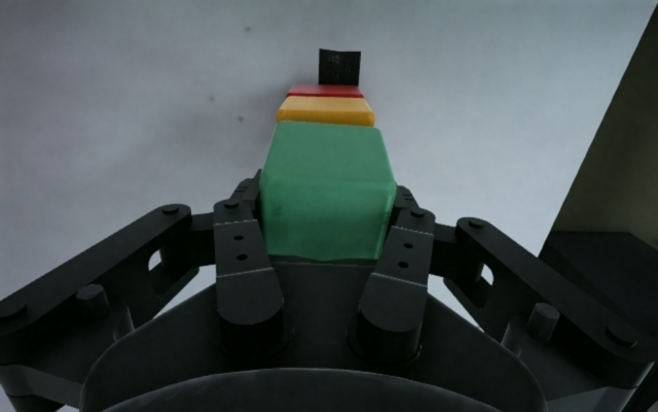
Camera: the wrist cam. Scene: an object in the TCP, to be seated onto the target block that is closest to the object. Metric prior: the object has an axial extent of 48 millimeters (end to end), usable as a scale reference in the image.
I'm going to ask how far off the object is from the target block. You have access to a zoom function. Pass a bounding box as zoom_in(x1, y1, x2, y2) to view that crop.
zoom_in(210, 80, 420, 290)
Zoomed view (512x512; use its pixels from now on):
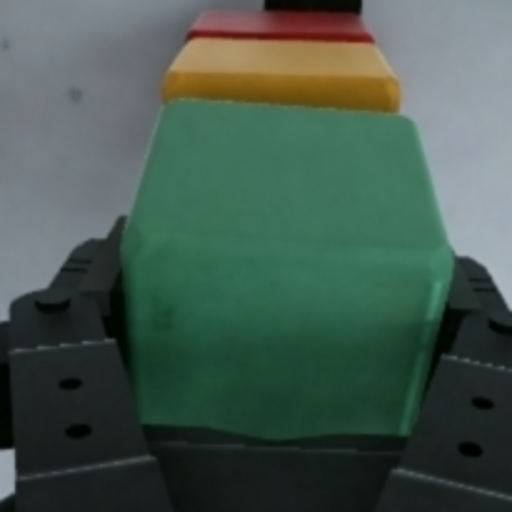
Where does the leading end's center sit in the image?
(282, 212)
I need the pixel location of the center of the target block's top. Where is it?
(279, 193)
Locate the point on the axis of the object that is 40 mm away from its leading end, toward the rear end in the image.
(279, 342)
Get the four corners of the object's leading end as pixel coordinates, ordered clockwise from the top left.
(163, 93), (417, 111), (380, 311), (167, 297)
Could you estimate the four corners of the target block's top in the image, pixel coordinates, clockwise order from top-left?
(161, 75), (401, 81), (382, 298), (170, 293)
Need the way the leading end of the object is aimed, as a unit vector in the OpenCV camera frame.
[0.00, -0.62, 0.78]
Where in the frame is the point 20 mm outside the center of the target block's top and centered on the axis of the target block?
(278, 228)
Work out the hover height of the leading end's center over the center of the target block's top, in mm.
6 mm
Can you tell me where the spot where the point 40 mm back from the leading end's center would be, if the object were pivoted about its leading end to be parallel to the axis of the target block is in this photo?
(281, 299)
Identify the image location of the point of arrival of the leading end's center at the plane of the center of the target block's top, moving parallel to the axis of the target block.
(282, 203)
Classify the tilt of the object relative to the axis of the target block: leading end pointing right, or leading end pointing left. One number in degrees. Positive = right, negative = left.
0
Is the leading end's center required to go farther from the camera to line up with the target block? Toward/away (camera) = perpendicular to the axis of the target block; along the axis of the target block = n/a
No
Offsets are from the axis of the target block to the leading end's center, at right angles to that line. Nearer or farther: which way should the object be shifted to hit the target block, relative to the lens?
Nearer
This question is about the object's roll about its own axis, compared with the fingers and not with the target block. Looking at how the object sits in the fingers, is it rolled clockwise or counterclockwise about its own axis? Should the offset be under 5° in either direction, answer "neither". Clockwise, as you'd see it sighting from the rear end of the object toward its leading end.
neither
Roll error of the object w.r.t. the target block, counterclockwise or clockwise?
Clockwise
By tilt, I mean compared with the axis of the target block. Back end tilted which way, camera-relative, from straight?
Away from the camera.
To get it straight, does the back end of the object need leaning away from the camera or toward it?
Toward the camera
